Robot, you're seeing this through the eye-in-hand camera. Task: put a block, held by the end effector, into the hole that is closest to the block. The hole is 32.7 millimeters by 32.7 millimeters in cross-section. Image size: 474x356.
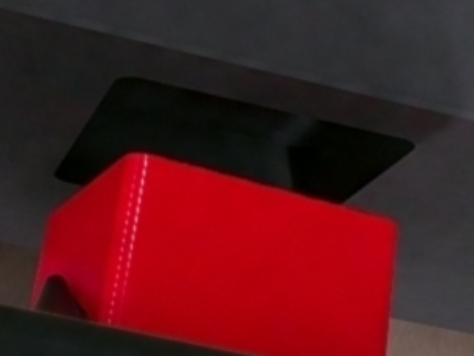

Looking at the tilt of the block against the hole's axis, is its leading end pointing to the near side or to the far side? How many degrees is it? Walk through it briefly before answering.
If it were straight, the block would be seen about 71° from end-on
It's seen about 73° from end-on
Its back end leans 73 - 71 = 2° to the far side, so its leading end points to the near side
So: 2° to the near side

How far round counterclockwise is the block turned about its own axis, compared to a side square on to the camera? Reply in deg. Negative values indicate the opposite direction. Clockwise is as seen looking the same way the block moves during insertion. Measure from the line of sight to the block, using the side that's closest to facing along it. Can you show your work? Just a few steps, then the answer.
Across its leading end, its midline runs from x=84, y=185 to x=336, y=250
Square to the camera, that would run from x=77, y=199 to x=351, y=239
So it's rolled about 21° clockwise
So: -21

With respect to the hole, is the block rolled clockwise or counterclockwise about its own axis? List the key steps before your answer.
Across its leading end, its midline runs from x=84, y=185 to x=336, y=250
Matched to the hole, that would run from x=81, y=188 to x=341, y=248
So it's rolled about 5° clockwise
So: Clockwise

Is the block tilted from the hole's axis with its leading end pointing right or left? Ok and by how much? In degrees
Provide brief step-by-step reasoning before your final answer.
Leading end at x=214, y=219
10 mm back along its center line: x=201, y=308
If it were straight, that would be at x=204, y=308
The difference has a component of 3.4 px left
At about 9.41 px/mm, that's 3.4 / 9.41 = 0.4 mm
Its back end leans asin(0.4 / 10) = 2° that way, so its leading end points right
So: 2° right

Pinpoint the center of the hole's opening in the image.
x=223, y=162

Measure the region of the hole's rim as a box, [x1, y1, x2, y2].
[50, 73, 422, 232]

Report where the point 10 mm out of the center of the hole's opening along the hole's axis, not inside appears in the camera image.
x=214, y=247

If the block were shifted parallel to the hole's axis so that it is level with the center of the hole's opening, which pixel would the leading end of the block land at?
x=220, y=161
